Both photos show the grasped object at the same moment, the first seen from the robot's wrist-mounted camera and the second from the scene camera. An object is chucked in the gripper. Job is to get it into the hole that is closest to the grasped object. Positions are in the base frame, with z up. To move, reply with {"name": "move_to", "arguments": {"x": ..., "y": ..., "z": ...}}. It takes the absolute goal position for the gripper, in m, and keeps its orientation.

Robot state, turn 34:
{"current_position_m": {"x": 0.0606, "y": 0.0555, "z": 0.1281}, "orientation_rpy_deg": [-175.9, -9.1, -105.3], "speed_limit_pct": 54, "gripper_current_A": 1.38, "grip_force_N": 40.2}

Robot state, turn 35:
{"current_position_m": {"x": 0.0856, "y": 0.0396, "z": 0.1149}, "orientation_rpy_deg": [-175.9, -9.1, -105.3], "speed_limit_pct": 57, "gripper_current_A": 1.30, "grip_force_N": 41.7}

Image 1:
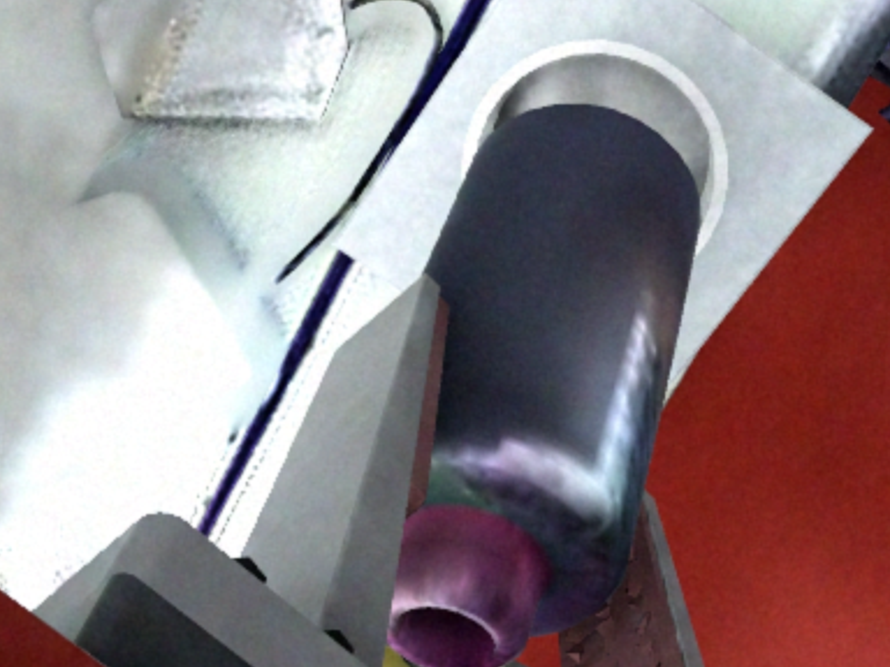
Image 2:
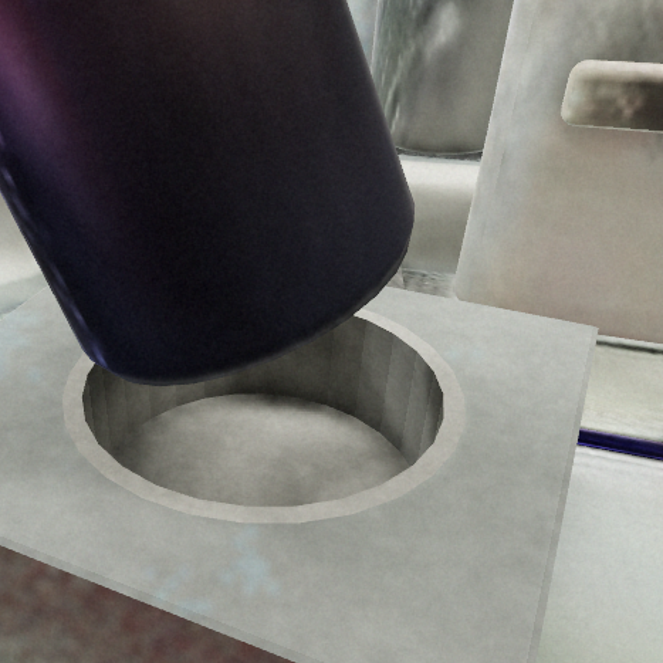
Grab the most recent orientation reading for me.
[-175.9, -9.1, -105.3]
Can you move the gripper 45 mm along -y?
{"name": "move_to", "arguments": {"x": 0.0856, "y": -0.0054, "z": 0.1149}}
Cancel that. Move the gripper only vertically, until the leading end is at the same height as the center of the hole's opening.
{"name": "move_to", "arguments": {"x": 0.0856, "y": 0.0396, "z": 0.0970}}
